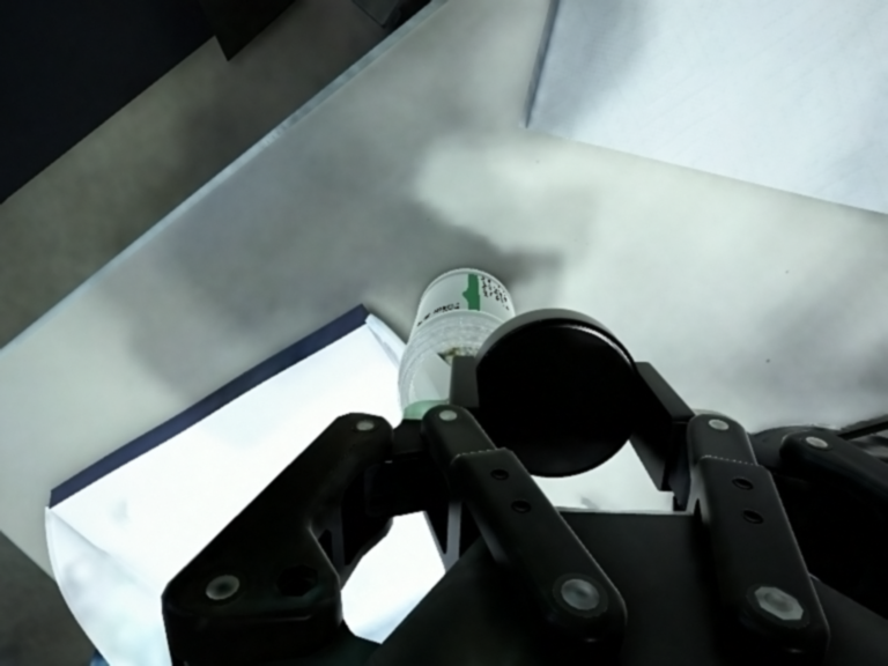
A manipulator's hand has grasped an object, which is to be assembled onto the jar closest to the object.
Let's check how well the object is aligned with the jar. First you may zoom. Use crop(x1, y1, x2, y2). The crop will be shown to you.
crop(340, 90, 790, 540)
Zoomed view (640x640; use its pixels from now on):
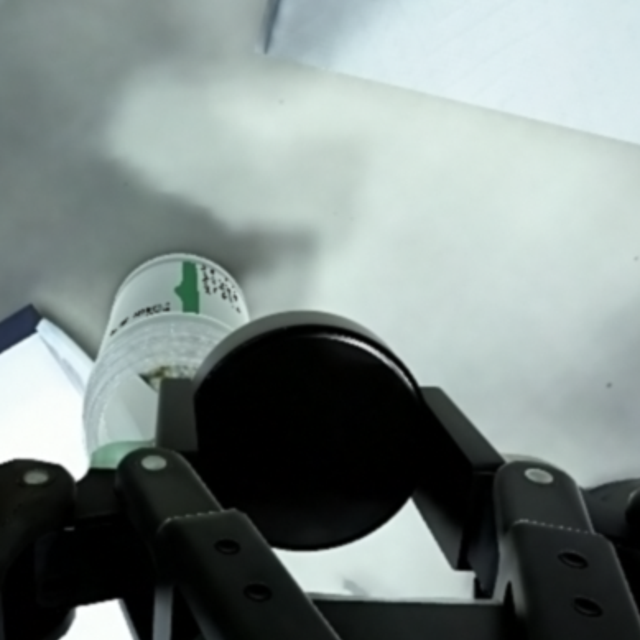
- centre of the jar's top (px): [176, 441]
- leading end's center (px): [297, 421]
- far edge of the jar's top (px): [191, 522]
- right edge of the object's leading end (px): [414, 404]
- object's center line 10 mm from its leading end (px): [304, 438]
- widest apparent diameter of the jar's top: 185 px
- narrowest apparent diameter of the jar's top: 168 px
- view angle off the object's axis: 22.6 degrees
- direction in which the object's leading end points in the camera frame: [0.05, -0.27, 0.96]
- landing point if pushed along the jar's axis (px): [293, 409]

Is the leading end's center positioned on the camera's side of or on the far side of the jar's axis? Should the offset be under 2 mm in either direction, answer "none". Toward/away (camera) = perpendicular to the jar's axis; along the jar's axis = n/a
camera's side

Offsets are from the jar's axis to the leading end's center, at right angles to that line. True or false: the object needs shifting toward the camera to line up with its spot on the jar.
False

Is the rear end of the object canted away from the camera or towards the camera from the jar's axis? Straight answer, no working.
towards

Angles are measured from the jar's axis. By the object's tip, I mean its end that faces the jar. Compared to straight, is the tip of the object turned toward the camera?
No
